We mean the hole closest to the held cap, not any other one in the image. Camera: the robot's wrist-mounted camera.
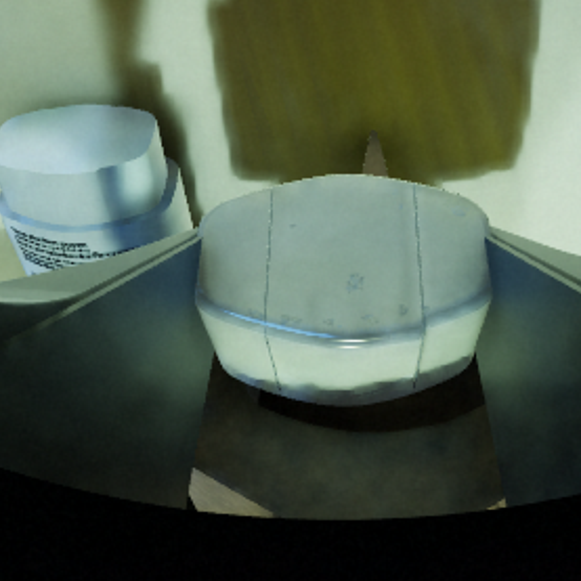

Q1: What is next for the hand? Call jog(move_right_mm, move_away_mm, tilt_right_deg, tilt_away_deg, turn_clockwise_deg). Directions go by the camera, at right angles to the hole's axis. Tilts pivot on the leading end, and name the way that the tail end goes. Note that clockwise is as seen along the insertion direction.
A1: jog(5.4, -3.6, -1, 13, 0)
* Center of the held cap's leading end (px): [345, 325]
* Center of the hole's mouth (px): [377, 356]
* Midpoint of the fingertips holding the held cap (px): [337, 245]
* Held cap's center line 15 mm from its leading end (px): [343, 287]
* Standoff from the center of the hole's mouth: 5 mm
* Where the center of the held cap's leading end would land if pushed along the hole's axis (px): [346, 341]
